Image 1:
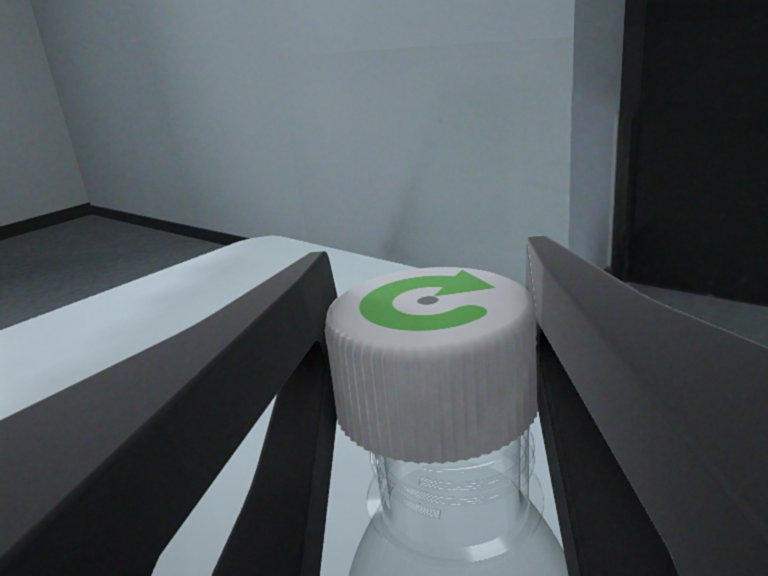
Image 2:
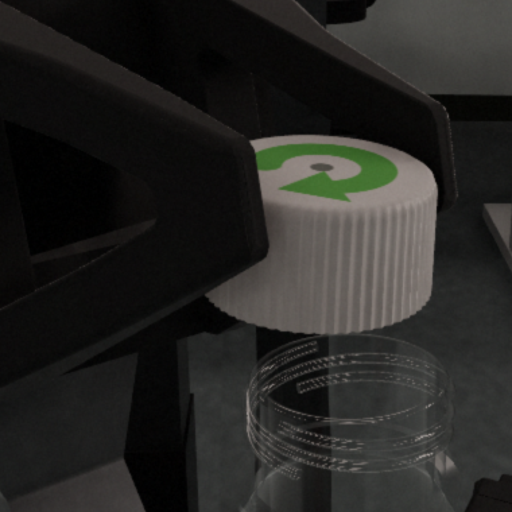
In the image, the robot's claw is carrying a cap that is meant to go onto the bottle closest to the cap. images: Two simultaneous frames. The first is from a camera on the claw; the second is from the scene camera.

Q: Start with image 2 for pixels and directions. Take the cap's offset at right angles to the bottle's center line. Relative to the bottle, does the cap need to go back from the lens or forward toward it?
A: Forward toward the lens, 7.7 mm.

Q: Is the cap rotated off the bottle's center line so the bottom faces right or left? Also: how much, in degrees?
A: left, 1.5 degrees

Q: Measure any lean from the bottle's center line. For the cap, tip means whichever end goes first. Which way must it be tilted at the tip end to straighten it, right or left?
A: right

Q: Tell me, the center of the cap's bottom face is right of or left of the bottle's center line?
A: left

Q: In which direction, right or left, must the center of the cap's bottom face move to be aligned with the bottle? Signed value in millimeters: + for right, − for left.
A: 4.5

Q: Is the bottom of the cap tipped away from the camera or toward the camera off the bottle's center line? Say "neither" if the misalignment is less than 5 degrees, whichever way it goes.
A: neither
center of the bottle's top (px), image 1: (448, 419)
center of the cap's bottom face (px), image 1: (435, 399)
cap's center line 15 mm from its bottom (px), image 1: (429, 312)
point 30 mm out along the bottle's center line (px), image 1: (438, 261)
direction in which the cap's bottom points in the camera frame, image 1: [0.10, 0.93, 0.36]
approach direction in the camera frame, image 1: [0.09, 0.91, 0.40]
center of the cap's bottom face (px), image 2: (318, 283)
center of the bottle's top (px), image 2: (350, 374)
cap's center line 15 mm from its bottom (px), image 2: (321, 181)
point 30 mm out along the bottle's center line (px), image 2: (353, 164)
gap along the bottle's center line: 10.2 mm
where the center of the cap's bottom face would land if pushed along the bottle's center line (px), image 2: (317, 349)
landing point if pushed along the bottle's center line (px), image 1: (439, 452)

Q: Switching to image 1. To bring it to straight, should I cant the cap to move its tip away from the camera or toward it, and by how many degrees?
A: Tip away from the camera, 2.0°

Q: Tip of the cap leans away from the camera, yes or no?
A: No

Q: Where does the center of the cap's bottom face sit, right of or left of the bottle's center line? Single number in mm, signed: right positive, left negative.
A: -1.9

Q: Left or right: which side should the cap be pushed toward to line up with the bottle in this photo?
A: right
